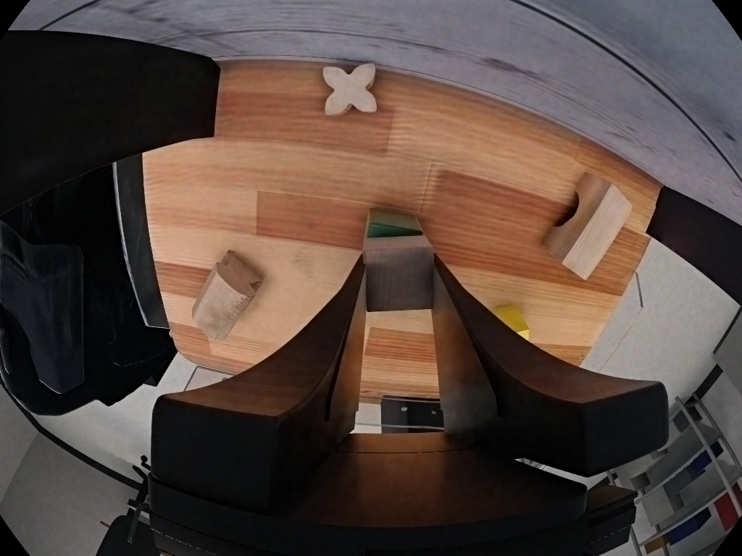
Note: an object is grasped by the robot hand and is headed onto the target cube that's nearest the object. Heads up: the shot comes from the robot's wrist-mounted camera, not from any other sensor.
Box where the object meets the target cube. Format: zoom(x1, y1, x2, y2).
zoom(340, 190, 470, 320)
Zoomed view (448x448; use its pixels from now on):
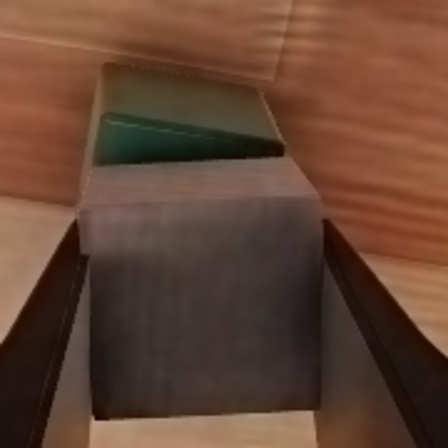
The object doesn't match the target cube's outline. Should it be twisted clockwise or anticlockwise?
clockwise
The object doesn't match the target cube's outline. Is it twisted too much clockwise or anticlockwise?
anticlockwise
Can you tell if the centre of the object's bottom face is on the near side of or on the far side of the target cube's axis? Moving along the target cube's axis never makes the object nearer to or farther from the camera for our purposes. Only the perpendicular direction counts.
far side
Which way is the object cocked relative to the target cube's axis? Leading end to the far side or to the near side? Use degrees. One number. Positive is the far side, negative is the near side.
12
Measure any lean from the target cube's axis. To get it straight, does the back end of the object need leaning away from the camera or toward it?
Away from the camera
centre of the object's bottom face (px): (195, 255)
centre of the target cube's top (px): (176, 218)
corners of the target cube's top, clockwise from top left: (100, 112), (290, 144), (245, 314), (69, 288)
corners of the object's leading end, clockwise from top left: (91, 164), (291, 155), (293, 341), (103, 350)
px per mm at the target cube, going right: 6.6
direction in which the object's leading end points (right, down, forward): [0.04, -0.31, 0.95]
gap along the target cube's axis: 3.9 mm
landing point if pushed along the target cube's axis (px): (193, 243)
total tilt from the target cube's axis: 12°
